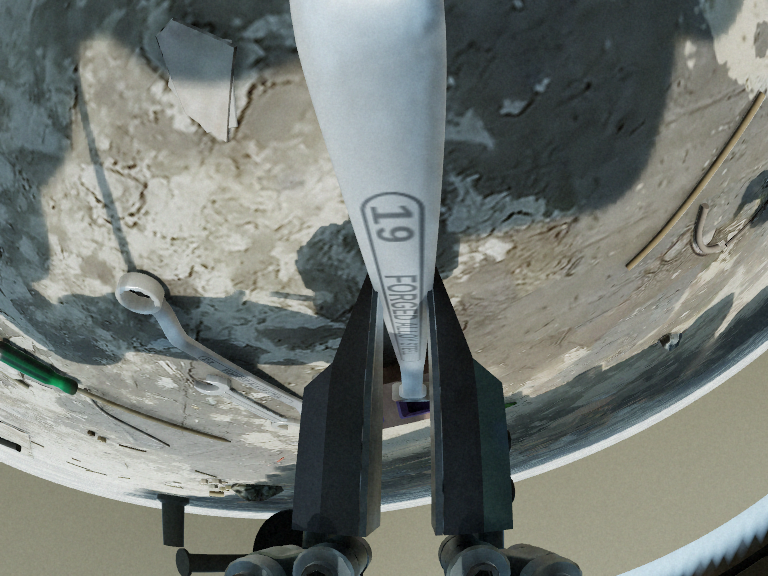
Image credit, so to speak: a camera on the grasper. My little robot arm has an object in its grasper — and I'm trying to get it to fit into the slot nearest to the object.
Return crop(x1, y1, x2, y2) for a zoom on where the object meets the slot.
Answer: crop(360, 330, 470, 440)
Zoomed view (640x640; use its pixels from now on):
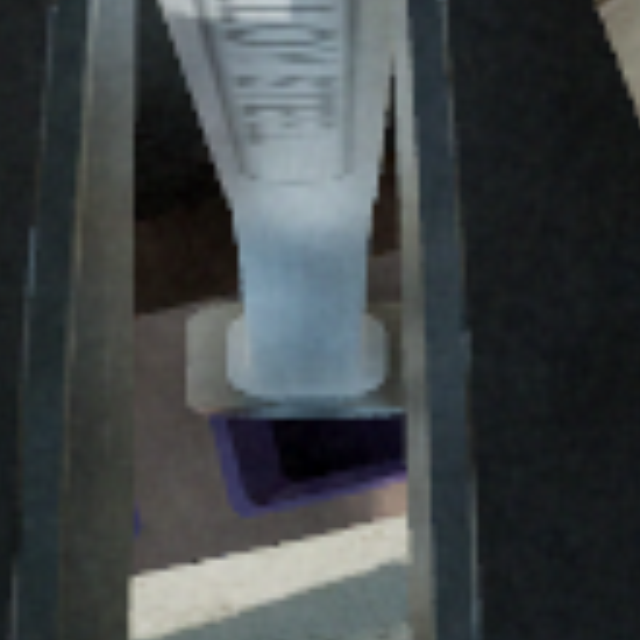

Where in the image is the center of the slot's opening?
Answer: [345, 431]

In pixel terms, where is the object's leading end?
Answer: [308, 370]

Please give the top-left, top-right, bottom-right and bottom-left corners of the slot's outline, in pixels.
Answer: [222, 404], [442, 349], [469, 457], [248, 509]

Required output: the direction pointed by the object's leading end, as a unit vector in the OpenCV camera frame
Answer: [0.09, 0.38, 0.92]

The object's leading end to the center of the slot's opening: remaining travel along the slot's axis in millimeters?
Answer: Hard to tell when looking along the axis: probably 14 to 40 mm. A side view would settle it.

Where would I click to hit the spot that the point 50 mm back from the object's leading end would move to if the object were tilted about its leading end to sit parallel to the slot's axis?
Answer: [228, 396]

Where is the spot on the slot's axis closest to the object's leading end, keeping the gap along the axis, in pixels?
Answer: [321, 445]

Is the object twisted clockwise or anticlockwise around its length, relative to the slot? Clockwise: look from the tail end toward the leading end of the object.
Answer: clockwise

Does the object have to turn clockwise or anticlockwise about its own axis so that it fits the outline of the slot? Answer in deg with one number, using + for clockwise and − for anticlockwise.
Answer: -13

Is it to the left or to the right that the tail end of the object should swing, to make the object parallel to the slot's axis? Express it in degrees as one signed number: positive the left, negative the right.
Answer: 8

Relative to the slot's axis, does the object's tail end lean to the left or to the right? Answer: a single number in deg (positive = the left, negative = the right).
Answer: -8

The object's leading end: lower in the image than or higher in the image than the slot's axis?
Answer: higher

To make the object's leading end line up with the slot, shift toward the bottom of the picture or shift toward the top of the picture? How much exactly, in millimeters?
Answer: down, 8.7 mm

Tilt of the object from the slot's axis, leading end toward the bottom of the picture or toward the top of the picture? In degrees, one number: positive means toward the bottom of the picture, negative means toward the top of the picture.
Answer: 7

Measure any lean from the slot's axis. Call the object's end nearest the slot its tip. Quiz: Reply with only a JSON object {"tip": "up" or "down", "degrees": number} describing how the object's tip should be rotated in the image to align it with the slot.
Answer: {"tip": "up", "degrees": 7}
